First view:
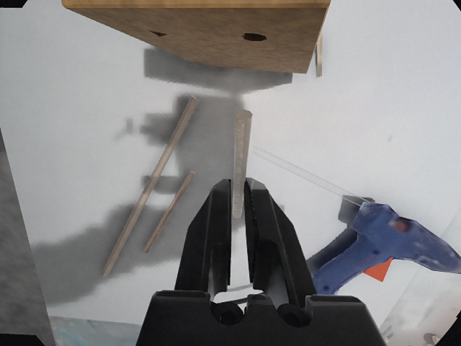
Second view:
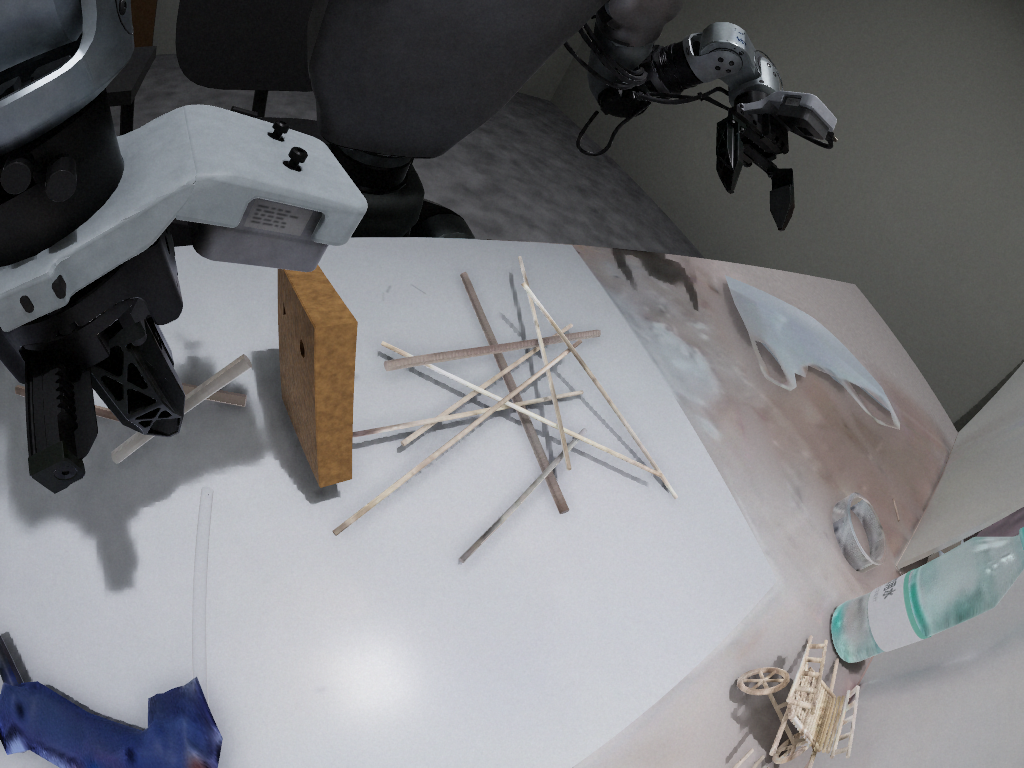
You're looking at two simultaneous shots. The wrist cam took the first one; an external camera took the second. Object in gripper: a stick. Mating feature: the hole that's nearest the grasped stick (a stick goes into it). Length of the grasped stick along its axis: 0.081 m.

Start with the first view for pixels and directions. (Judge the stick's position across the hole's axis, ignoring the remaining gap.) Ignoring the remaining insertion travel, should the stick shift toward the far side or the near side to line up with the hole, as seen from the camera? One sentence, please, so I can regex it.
It should shift toward the near side.
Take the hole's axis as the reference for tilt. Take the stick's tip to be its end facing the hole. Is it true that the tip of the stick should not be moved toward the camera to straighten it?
Yes
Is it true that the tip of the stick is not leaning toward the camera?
No
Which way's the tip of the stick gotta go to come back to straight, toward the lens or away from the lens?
Away
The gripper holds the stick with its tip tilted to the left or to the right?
The tip is tilted to the left.
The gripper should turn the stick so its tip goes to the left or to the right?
So the tip goes to the right.
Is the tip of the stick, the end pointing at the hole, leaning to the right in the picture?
No
